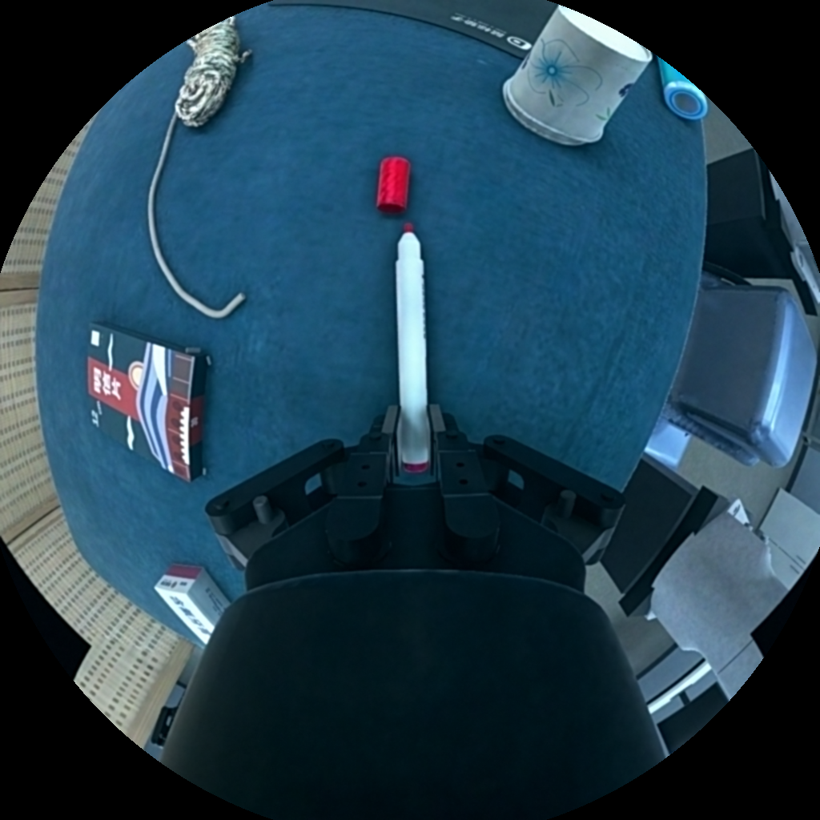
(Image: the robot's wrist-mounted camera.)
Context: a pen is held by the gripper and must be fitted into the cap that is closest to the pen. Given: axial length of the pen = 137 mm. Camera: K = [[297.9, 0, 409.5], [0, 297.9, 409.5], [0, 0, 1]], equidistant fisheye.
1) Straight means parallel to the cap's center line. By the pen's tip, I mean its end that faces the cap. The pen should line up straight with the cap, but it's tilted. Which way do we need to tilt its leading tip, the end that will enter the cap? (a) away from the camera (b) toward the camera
b
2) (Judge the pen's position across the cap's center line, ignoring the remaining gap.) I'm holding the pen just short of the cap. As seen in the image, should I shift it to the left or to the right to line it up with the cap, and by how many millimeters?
To the left, 9.9 mm
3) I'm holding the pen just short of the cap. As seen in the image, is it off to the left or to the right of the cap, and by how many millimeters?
To the right, 9.9 mm
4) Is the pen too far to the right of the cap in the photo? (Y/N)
Y
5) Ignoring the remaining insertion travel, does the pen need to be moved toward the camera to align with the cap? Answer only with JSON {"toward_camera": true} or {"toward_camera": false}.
{"toward_camera": true}
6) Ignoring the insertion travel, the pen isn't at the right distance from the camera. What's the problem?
It's too far from the camera.
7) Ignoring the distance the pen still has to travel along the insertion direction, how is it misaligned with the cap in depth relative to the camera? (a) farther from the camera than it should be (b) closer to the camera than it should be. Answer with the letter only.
a
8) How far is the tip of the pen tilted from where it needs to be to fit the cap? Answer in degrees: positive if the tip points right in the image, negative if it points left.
-4.7°
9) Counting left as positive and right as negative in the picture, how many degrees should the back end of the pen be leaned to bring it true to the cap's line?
4.7°
